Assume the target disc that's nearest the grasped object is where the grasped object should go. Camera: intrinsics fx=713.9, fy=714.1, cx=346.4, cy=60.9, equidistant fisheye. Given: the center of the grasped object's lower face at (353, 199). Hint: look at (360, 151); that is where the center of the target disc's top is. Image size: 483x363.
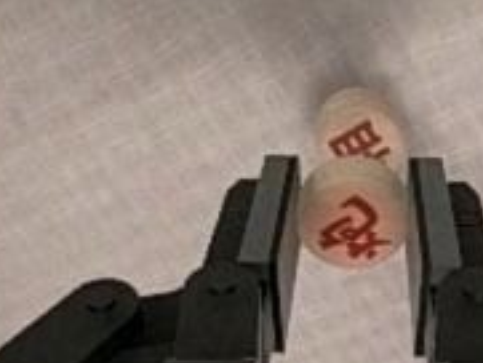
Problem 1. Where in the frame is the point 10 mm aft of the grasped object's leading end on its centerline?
(352, 225)
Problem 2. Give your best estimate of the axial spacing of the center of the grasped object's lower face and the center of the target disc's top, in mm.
36 mm
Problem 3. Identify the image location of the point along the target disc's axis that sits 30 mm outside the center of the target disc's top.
(360, 206)
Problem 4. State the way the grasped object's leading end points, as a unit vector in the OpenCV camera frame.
[0.03, -0.38, 0.92]
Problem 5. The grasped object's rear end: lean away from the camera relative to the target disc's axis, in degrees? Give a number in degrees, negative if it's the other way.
+5
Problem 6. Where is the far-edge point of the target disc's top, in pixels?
(360, 190)
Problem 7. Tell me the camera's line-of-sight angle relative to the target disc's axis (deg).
25°
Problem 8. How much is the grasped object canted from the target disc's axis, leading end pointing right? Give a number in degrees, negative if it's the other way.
0
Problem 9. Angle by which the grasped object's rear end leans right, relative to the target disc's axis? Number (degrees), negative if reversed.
0
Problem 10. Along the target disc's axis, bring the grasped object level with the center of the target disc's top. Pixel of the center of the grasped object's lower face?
(355, 134)
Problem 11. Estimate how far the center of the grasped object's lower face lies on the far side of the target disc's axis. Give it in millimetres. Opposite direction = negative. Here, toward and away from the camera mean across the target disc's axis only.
-5
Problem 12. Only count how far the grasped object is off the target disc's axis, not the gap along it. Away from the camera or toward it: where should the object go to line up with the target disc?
Away from it
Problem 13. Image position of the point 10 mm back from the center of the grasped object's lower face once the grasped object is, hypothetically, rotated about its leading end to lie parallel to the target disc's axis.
(353, 222)
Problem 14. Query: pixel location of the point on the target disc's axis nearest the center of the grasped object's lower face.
(360, 219)
